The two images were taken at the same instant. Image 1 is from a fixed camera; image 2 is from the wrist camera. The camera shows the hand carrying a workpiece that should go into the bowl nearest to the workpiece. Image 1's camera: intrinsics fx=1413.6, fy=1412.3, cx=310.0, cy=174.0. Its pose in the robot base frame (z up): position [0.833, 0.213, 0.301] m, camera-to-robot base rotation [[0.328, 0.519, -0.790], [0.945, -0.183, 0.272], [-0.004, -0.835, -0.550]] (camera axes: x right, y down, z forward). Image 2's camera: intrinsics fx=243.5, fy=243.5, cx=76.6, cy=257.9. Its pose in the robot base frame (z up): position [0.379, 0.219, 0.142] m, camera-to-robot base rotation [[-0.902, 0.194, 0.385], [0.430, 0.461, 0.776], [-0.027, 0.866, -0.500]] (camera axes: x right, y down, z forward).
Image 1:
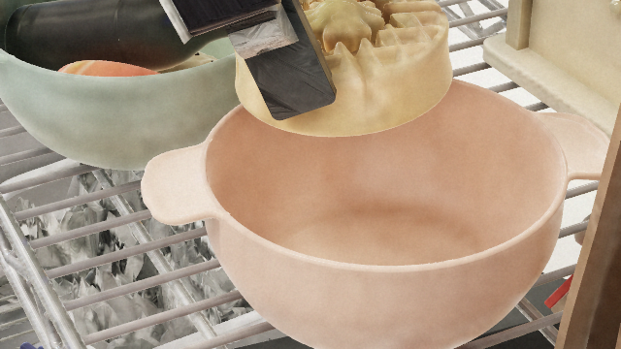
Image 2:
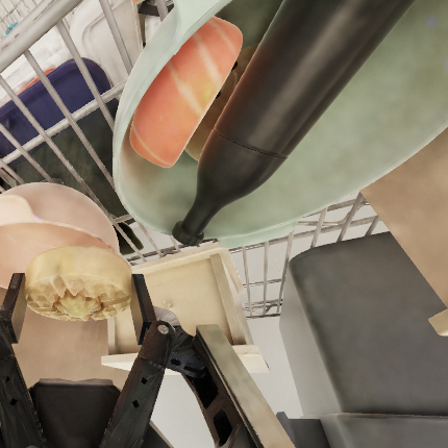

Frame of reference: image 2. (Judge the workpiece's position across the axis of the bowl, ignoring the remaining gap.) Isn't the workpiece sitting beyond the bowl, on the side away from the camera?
No
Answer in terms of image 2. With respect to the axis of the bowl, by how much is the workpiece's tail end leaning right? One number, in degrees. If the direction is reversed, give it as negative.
0
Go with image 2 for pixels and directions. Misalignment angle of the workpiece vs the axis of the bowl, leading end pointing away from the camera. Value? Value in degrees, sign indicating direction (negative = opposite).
4
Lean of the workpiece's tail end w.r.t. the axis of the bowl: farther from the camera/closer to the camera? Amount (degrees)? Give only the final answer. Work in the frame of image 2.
4° closer
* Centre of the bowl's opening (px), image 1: [382, 158]
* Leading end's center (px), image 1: [344, 83]
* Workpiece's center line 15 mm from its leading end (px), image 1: [341, 43]
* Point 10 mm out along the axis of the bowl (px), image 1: [383, 131]
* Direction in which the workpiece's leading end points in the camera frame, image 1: [0.08, 0.84, 0.54]
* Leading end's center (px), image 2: [78, 274]
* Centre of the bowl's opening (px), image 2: [44, 268]
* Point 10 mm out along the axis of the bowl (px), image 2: [43, 280]
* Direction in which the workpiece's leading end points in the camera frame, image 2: [0.03, -0.83, 0.56]
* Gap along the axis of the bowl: 11.5 mm
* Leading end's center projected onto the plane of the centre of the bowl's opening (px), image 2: [79, 260]
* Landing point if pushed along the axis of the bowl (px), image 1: [343, 112]
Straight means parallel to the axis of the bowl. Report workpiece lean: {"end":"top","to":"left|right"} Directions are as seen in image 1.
{"end":"top","to":"left"}
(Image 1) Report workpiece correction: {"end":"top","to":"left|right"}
{"end":"top","to":"right"}
